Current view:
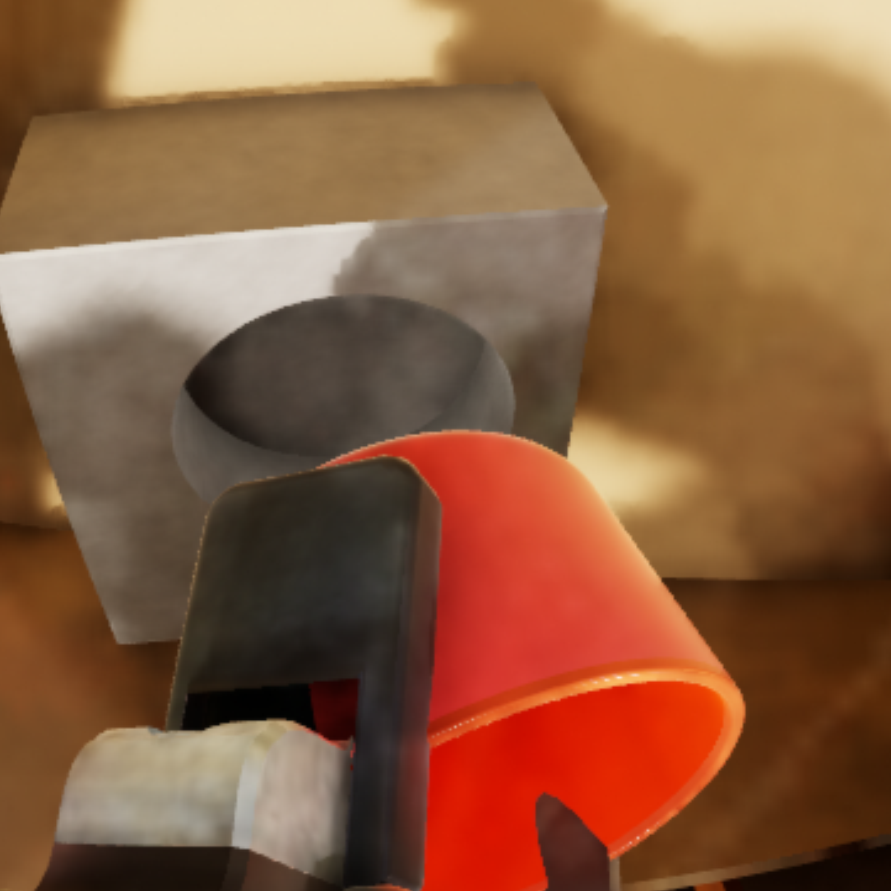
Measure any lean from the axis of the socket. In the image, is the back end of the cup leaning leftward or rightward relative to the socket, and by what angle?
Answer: Rightward, 9°
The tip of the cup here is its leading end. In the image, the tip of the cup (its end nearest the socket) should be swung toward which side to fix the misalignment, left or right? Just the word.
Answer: right
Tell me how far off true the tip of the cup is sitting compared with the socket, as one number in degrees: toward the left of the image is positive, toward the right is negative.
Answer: 9°
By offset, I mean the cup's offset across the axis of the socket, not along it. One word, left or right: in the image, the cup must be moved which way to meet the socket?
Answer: left
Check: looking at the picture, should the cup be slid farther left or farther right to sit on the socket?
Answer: Farther left
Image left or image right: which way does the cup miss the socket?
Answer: Image right
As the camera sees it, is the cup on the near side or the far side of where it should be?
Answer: the near side
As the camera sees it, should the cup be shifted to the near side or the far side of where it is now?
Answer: the far side
